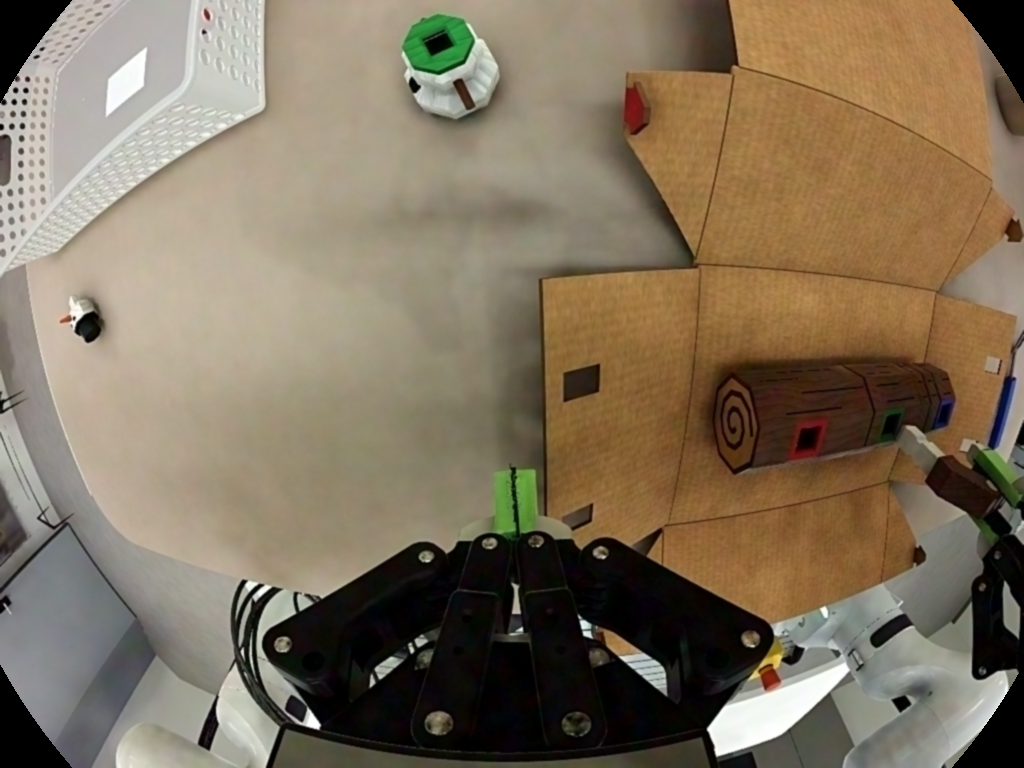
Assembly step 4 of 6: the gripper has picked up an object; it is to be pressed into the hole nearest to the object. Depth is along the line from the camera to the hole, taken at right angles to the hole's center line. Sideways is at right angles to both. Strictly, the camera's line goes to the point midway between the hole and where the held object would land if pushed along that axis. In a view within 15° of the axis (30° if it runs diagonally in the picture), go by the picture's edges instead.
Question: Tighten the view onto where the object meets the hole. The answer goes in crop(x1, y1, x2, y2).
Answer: crop(850, 390, 970, 510)
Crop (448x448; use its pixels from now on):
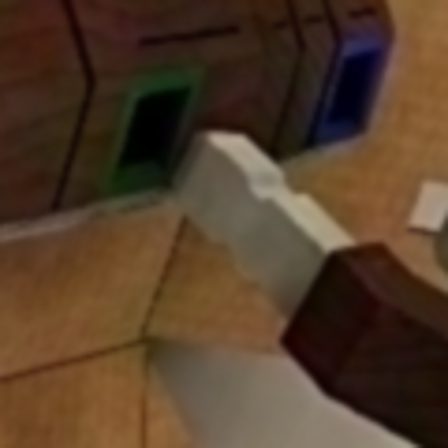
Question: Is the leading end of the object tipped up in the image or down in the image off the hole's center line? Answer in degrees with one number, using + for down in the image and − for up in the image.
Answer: -7
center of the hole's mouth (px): (152, 134)
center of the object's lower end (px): (196, 156)
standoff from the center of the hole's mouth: 7.5 mm
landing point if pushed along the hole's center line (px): (165, 134)
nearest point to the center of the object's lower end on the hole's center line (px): (183, 155)
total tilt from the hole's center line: 7°
